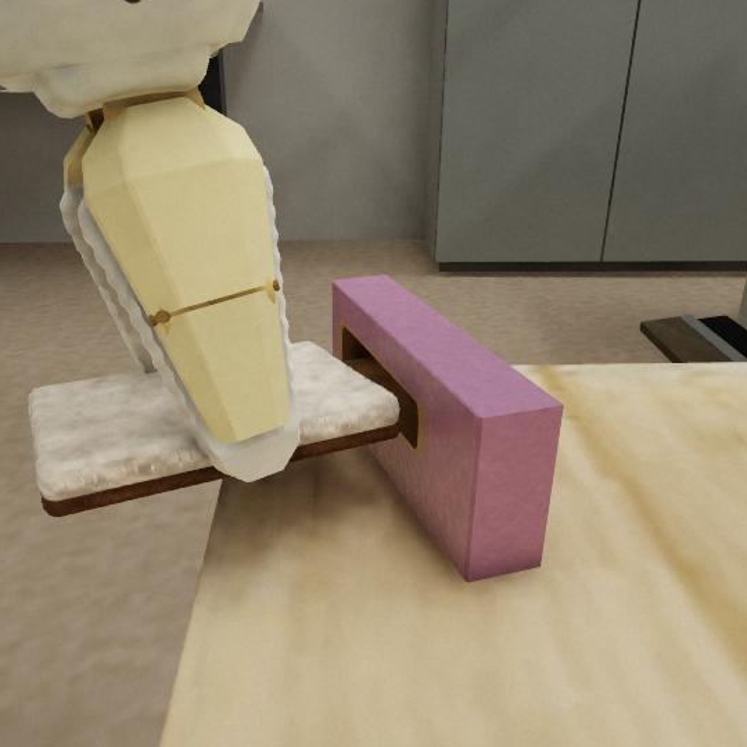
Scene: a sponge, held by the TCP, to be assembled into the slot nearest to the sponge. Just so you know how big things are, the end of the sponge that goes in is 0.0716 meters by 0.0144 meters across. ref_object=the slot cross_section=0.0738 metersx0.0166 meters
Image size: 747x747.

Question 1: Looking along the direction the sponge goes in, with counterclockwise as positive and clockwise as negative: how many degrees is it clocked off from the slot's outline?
6°
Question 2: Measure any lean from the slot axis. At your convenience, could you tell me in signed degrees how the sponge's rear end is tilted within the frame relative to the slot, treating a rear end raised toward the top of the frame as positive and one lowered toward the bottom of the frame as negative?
-3°
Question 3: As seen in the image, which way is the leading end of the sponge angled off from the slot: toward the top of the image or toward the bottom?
top
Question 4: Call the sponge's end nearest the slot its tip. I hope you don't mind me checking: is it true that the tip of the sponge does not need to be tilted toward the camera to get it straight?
No
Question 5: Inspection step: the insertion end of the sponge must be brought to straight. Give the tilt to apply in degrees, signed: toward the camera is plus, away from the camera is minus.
7°
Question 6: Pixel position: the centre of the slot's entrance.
[375, 380]
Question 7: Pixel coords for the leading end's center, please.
[354, 382]
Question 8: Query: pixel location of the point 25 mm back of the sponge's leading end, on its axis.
[287, 396]
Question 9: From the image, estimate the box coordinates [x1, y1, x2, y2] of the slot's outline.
[342, 323, 419, 452]
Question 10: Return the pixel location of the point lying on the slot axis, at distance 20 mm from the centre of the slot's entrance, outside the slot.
[320, 387]
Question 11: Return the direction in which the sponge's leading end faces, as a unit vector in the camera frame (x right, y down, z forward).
[0.92, -0.17, 0.35]
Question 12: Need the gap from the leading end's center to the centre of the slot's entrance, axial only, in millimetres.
7.9 mm
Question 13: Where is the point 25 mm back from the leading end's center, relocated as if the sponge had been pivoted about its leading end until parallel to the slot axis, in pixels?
[284, 392]
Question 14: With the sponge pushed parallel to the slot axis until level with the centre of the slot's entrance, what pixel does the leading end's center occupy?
[375, 379]
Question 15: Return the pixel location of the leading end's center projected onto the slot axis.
[353, 383]
